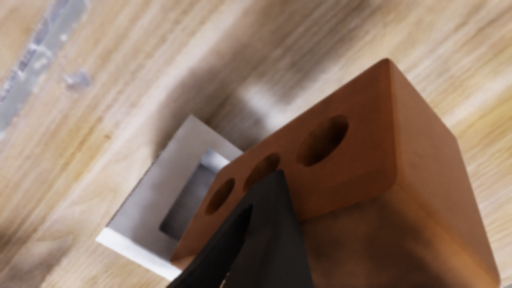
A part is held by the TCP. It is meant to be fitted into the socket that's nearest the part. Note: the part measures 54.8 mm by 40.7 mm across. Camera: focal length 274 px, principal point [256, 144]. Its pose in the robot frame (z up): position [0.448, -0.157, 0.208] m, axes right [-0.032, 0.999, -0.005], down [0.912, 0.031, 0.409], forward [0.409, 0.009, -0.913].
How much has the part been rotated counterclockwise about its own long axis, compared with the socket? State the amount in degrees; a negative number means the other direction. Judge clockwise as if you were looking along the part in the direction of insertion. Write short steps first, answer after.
Across its leading end, its midline runs from [196, 210] to [256, 253]
Matched to the socket, that would run from [195, 211] to [256, 251]
So it's rolled about 2° clockwise
Answer: -2
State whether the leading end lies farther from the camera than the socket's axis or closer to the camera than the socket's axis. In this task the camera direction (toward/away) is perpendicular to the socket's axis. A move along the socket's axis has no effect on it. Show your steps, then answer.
Leading end at [227, 232], socket at [216, 203]
Gap along the axis ≈ 14.6 mm
Pushed straight in, it lands at [215, 236]
Its miss has a component of 13.0 px closer to the camera
Scale that way ≈ 1.65 px/mm
Offset = 13.0 / 1.65 = 7.9 mm
Answer: closer
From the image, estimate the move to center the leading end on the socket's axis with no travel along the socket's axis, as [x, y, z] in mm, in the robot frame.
[-11.3, -0.8, -14.0]
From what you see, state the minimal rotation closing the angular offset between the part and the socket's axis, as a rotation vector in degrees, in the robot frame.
[5, 3, 3]
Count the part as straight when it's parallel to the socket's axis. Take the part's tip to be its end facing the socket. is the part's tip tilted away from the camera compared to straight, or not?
no
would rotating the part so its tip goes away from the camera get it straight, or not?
yes
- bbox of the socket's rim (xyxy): [157, 146, 260, 269]
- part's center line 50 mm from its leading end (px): [299, 205]
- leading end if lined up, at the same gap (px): [228, 197]
